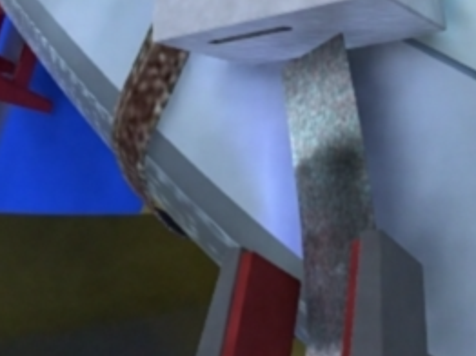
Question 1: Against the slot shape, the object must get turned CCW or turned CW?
CW

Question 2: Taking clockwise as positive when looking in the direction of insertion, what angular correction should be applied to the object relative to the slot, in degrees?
14°

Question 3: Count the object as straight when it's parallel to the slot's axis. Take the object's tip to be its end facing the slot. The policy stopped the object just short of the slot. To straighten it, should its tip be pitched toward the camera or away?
Its tip should be pitched toward the camera.

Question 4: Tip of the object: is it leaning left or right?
Left.

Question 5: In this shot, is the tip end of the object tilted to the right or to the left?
It's tilted to the left.

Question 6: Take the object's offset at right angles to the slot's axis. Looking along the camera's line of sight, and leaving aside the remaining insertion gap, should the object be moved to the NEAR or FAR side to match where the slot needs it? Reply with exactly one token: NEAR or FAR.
NEAR

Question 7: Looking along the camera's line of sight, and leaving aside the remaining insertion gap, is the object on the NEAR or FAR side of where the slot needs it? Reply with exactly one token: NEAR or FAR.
FAR

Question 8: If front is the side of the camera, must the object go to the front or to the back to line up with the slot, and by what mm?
To the front, 3 mm.

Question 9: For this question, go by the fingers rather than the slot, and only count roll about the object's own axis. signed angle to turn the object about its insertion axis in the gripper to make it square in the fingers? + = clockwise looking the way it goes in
+16°

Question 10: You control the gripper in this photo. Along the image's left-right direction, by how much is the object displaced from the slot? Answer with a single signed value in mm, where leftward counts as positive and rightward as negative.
-17 mm

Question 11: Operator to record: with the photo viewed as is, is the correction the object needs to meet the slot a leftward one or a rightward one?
Leftward
